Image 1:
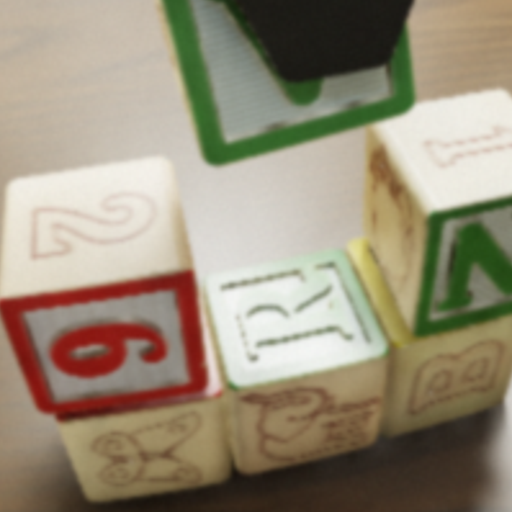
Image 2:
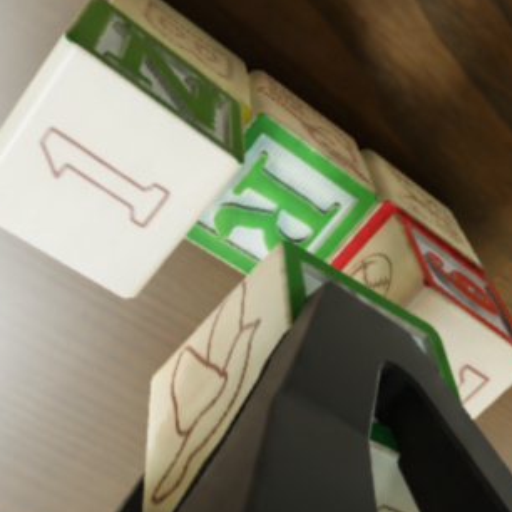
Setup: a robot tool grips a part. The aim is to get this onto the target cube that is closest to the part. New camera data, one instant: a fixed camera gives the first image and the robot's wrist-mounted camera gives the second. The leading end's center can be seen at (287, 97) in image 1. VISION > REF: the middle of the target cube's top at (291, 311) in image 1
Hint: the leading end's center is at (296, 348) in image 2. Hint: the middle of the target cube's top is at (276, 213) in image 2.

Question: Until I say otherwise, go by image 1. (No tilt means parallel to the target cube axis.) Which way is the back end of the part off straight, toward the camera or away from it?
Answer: Away from the camera, by 6°.

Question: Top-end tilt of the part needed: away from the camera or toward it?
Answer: The top end needs tilting 6° toward the camera.

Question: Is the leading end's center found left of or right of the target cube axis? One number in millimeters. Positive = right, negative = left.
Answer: 0.3

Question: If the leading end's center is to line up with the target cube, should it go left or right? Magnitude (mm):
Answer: 0.3 mm left

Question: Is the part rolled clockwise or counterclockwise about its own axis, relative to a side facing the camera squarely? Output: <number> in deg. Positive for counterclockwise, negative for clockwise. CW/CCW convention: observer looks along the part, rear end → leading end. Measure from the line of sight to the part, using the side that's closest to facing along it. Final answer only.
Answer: 10

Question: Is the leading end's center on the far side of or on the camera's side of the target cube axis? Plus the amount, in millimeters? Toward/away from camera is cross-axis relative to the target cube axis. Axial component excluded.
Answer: 0.4 mm to the camera's side

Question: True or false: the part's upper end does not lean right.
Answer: true

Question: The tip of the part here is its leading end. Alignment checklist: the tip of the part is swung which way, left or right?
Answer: right
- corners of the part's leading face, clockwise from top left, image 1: (179, 86), (347, 40), (418, 112), (207, 172)
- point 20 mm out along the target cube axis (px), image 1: (289, 231)
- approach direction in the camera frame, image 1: [0.13, 0.84, 0.53]
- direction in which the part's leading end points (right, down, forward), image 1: [0.25, 0.87, 0.42]
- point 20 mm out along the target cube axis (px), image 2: (283, 262)
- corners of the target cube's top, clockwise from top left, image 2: (260, 107), (384, 197), (291, 305), (167, 230)
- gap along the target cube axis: 46.7 mm
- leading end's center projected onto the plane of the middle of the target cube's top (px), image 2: (277, 211)
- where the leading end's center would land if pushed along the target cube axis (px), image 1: (293, 313)

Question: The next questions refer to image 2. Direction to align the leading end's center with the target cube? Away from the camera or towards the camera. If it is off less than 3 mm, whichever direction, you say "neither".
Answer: neither
